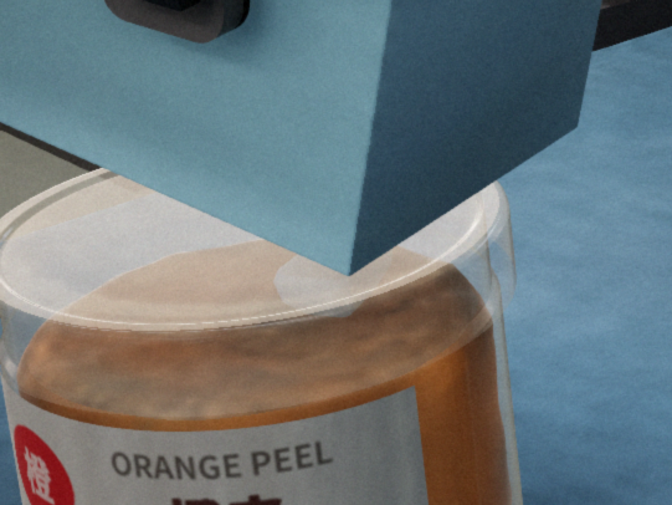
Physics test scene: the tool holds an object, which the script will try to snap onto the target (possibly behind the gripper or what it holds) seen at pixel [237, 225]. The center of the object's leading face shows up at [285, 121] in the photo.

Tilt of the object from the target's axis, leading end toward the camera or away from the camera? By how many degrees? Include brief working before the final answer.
If it were straight, the object would be seen about 71° from end-on
It's seen about 63° from end-on
Its back end leans 71 - 63 = 8° toward the camera, so its leading end points away from the camera
Answer: Away, 8 deg
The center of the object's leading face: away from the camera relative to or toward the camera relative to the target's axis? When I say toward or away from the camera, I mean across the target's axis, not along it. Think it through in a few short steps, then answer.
Leading end at [285, 121], target at [237, 225]
Gap along the axis ≈ 11.5 mm
Pushed straight on, it lands at [294, 188]
Its miss has a component of 30.0 px away from the camera
Scale that way ≈ 2.17 px/mm
Offset = 30.0 / 2.17 = 13.8 mm
Answer: Away
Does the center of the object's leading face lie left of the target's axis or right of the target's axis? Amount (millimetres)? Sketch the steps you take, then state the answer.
Leading end at [285, 121], target at [237, 225]
Gap along the axis ≈ 11.5 mm
Pushed straight on, it lands at [294, 188]
Its miss has a component of 61.1 px right
Scale that way ≈ 6.29 px/mm
Offset = 61.1 / 6.29 = 9.7 mm
Answer: Right, 9.7 mm
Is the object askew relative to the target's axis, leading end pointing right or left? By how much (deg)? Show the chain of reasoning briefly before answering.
Leading end at [285, 121]
20 mm back along its center line: [301, 8]
If it were straight, that would be at [270, 1]
The difference has a component of 29.9 px right
At about 6.37 px/mm, that's 29.9 / 6.37 = 4.7 mm
Its back end leans asin(4.7 / 20) = 14° that way, so its leading end points left
Answer: Left, 14 deg
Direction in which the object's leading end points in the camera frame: [-0.15, 0.85, 0.51]
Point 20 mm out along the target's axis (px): [221, 105]
